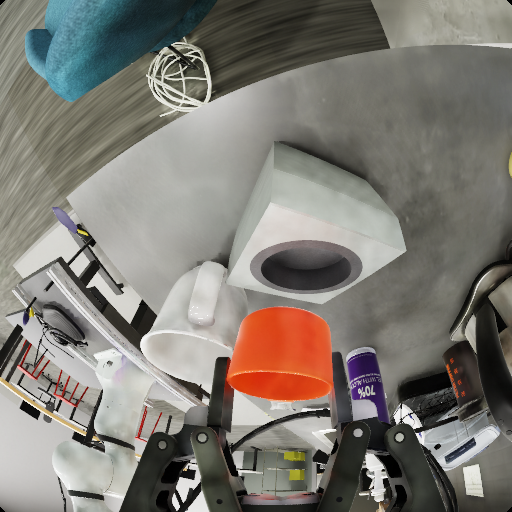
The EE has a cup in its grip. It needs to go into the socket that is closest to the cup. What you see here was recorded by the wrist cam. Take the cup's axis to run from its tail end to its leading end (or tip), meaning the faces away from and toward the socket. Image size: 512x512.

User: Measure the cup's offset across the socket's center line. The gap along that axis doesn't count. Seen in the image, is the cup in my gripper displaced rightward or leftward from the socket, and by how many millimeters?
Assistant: Leftward, 11.2 mm
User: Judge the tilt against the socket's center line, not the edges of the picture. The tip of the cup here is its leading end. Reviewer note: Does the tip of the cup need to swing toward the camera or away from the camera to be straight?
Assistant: The tip needs to swing 16° toward the camera.
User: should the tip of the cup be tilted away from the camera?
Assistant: no
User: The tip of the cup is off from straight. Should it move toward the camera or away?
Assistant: toward
